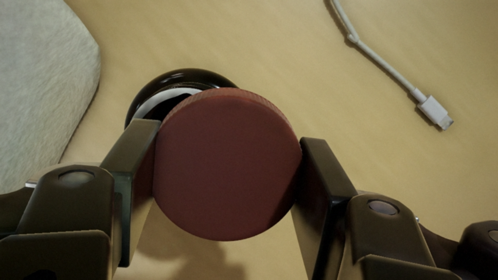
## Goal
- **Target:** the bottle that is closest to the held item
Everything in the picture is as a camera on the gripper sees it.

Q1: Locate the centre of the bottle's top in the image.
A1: (184, 147)
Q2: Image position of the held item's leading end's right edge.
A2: (298, 158)
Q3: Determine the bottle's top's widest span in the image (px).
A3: 119 px
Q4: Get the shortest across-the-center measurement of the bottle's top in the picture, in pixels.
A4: 115 px
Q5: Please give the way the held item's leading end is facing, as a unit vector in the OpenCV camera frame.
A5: [-0.05, -0.31, 0.95]
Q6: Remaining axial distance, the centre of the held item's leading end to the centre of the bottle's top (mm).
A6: Hard to tell from nearly end-on: about 0 to 11 mm. A look from the side would help.
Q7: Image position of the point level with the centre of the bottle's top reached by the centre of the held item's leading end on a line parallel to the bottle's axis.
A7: (226, 154)
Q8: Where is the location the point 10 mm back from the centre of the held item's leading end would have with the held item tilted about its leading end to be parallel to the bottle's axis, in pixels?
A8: (226, 167)
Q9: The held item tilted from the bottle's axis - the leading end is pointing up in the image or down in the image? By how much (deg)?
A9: Up, 9.1°
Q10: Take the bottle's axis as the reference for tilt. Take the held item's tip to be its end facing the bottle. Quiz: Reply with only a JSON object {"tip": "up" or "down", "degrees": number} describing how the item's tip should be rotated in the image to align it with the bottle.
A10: {"tip": "down", "degrees": 9.1}
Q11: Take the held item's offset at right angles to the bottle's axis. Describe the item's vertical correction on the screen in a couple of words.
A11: Move it up
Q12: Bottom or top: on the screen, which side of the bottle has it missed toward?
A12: bottom
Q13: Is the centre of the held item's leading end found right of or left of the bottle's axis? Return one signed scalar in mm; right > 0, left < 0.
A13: 12.3
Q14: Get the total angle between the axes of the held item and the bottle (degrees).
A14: 9.1°
